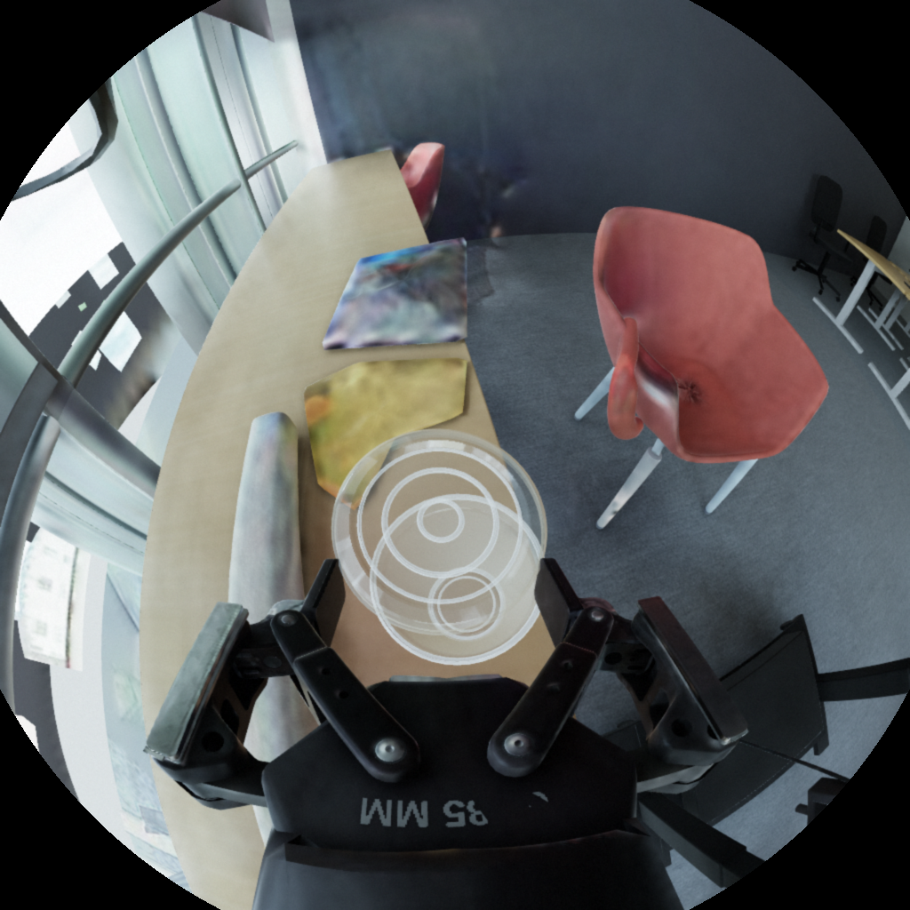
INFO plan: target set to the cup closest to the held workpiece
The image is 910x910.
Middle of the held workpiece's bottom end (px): [439, 525]
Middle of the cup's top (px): [456, 575]
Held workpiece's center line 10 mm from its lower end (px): [441, 518]
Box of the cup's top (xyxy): [369, 494, 546, 664]
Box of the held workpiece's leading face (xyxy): [332, 435, 544, 634]
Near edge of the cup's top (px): [488, 659]
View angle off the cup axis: 13 degrees
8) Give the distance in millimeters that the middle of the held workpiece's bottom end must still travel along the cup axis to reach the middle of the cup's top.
Can't tell exactly when looking along the axis: roughly 27 to 46 mm. A look from the side would settle it.
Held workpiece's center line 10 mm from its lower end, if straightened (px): [437, 517]
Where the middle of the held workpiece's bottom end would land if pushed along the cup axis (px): [446, 545]
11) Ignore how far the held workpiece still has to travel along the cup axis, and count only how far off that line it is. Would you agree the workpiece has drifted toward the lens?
No
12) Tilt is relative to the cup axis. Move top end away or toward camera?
away
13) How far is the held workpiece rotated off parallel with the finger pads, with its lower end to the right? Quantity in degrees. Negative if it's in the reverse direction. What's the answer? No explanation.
-2
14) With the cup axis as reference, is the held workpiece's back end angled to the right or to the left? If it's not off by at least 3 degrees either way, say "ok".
Right
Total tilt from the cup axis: 10 degrees
